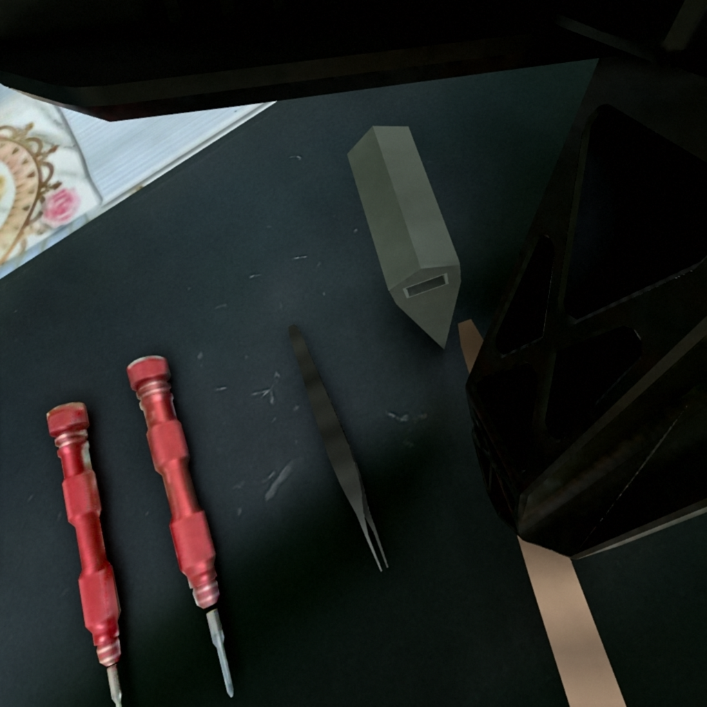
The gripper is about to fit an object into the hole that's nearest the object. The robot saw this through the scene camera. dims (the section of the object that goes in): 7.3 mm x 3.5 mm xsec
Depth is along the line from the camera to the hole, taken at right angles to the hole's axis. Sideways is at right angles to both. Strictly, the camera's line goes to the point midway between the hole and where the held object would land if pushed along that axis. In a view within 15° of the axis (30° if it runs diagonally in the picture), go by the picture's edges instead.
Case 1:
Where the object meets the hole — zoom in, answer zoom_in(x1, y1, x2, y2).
zoom_in(360, 250, 500, 390)
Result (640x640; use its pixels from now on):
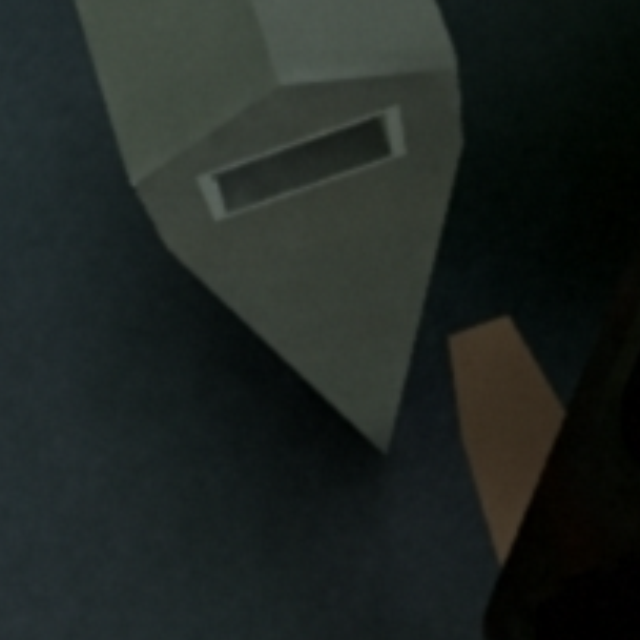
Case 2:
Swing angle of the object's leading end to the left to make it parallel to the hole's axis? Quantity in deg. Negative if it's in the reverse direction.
0.6
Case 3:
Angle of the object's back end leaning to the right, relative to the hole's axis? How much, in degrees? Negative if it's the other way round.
-0.6
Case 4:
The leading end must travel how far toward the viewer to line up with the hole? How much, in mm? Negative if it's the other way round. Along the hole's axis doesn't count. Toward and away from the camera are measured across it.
8
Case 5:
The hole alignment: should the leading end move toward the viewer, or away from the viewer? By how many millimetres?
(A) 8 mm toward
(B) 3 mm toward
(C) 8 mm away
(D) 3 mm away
A
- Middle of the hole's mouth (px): [303, 165]
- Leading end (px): [481, 332]
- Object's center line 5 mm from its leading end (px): [511, 417]
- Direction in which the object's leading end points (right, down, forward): [-0.23, -0.93, 0.30]
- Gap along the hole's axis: 9 mm
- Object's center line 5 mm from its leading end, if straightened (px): [511, 417]
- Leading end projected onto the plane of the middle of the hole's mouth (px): [427, 182]
